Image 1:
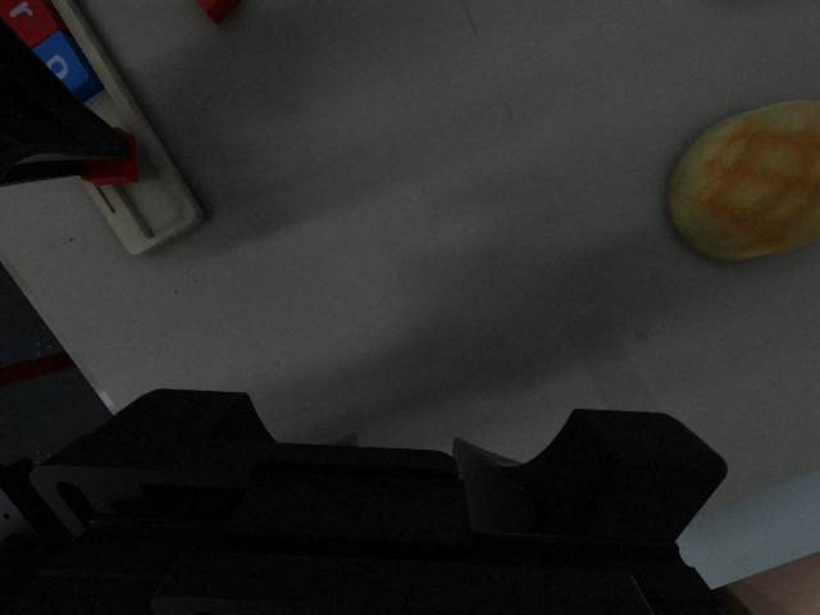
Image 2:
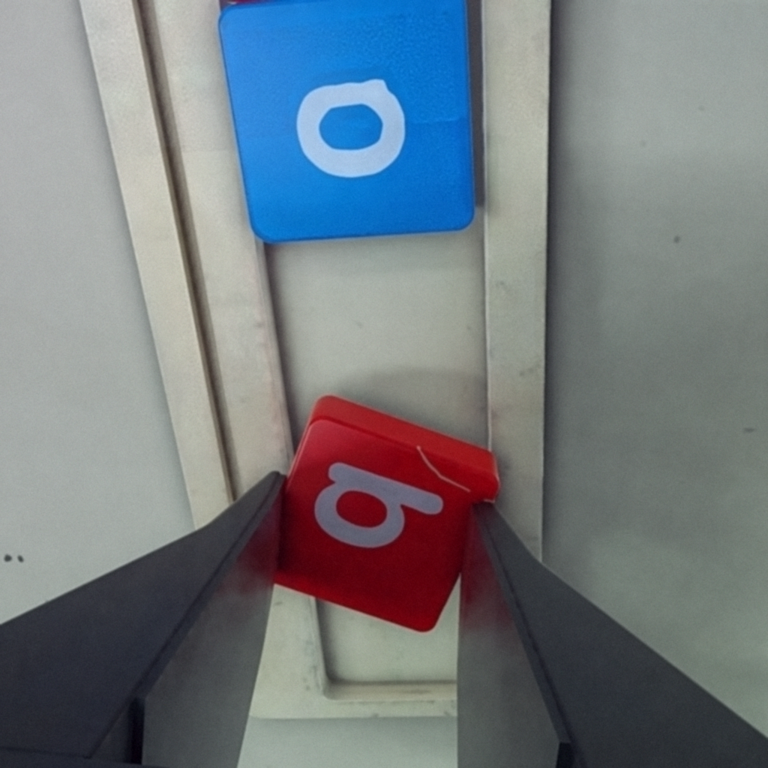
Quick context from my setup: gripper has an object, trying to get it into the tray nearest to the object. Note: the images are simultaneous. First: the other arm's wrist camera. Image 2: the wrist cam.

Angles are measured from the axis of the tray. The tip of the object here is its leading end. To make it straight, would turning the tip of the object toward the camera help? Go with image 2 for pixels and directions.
Yes
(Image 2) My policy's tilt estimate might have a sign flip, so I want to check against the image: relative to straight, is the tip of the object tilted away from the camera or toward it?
The tip is tilted away from the camera.
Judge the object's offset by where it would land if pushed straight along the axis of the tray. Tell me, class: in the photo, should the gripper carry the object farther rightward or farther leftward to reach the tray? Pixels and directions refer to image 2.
It should carry it farther rightward.
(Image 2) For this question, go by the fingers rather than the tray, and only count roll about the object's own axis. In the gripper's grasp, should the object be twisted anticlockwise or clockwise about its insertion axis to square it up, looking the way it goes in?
Anticlockwise
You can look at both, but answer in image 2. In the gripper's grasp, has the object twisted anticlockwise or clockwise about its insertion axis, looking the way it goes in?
Clockwise
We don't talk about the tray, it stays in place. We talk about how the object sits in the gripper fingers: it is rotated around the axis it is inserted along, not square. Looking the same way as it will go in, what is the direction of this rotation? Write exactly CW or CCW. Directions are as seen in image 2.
CW
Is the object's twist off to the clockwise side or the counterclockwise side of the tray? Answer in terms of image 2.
clockwise
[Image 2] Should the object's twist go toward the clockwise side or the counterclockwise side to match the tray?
counterclockwise
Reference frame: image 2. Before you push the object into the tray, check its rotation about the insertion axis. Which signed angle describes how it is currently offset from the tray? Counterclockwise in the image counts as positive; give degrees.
-23.9°
